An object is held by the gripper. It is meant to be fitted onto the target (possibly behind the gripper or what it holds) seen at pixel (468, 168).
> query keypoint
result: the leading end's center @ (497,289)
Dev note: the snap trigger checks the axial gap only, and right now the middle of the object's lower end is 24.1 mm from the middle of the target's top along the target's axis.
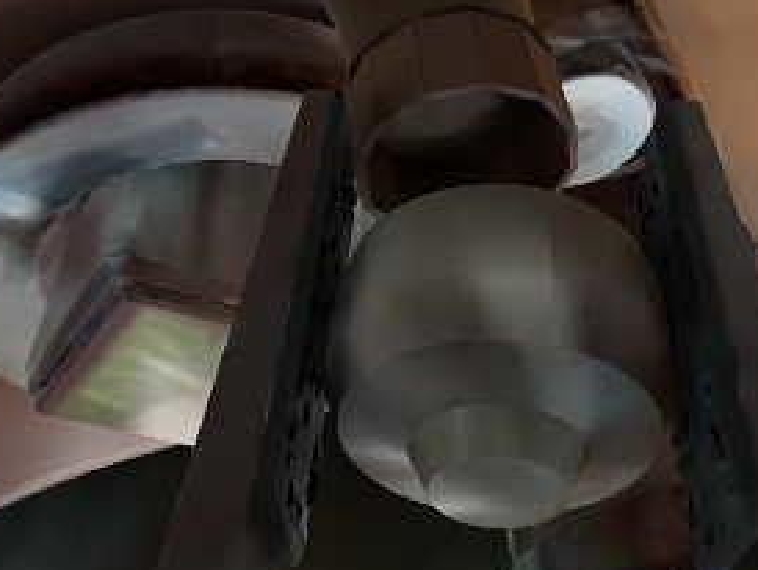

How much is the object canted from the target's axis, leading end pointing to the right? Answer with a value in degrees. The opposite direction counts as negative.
10
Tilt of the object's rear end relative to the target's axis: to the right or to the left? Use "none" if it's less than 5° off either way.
left
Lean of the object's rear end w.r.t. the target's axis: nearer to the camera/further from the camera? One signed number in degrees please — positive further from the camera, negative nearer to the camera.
-5
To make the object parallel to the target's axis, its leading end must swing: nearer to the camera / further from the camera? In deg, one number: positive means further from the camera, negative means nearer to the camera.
-5
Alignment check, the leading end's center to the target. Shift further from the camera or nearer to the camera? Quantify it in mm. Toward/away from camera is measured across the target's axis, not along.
2.9 mm further
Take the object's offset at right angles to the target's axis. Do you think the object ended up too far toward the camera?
Yes
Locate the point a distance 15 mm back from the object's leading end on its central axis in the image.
(498,396)
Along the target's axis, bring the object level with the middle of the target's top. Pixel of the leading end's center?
(467,156)
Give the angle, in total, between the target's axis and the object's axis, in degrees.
11
